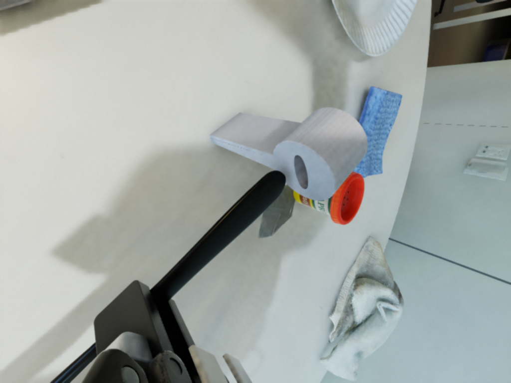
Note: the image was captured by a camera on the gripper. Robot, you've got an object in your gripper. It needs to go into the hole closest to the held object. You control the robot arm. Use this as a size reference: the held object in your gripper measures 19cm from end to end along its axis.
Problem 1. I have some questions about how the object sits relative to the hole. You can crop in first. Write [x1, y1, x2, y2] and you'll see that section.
[180, 120, 360, 300]
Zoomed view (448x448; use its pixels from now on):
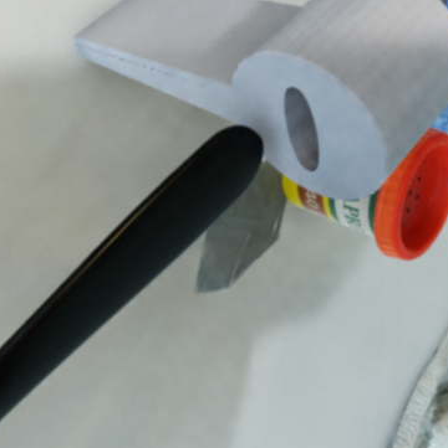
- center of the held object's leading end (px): [258, 138]
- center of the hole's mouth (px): [301, 131]
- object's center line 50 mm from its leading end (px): [76, 312]
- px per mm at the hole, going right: 4.9
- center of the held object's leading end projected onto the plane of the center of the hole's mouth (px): [275, 121]

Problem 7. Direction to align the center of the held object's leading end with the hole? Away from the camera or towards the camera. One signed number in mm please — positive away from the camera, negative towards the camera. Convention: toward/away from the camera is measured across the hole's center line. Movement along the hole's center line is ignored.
-3.9

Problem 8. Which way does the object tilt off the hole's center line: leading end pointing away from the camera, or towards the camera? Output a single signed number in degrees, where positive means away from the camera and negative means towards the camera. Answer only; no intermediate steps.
-9

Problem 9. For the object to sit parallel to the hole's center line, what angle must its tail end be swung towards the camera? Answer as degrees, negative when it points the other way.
+9

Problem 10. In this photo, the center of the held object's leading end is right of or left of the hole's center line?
left

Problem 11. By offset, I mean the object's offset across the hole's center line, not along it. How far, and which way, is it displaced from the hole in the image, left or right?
5.3 mm left
